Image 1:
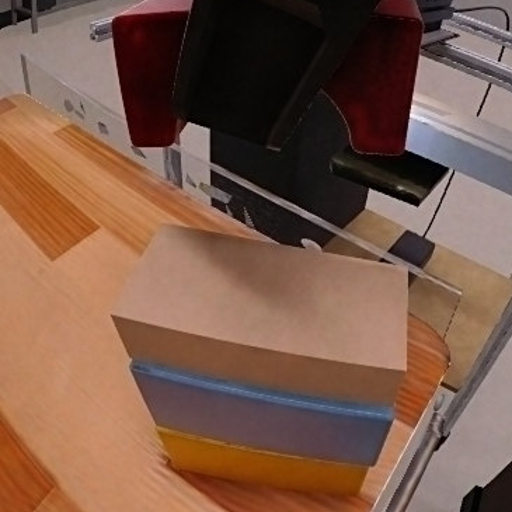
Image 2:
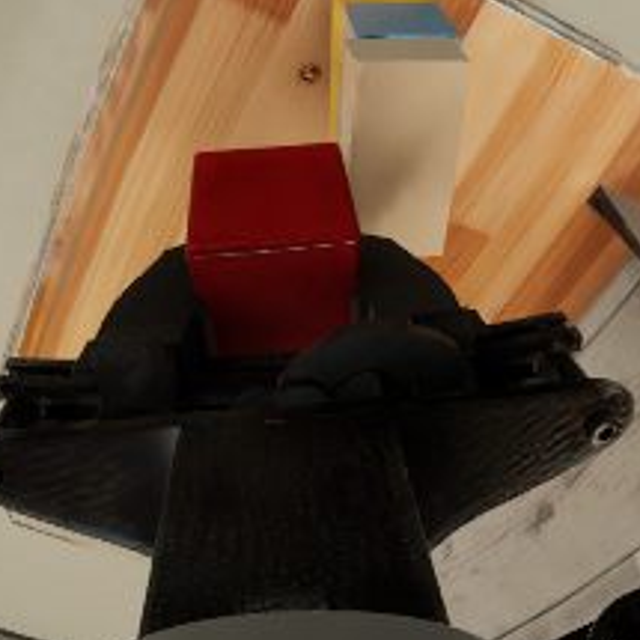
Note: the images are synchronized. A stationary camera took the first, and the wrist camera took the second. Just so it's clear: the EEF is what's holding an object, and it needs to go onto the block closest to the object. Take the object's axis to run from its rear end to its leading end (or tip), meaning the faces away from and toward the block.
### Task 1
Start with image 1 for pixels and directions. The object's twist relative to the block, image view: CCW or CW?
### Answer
CCW

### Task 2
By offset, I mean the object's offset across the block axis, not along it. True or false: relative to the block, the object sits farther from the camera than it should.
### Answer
True

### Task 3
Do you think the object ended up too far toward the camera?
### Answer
No

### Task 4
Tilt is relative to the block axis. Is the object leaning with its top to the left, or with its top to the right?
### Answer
Top to the left

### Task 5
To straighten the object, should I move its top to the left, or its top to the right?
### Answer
Top to the right
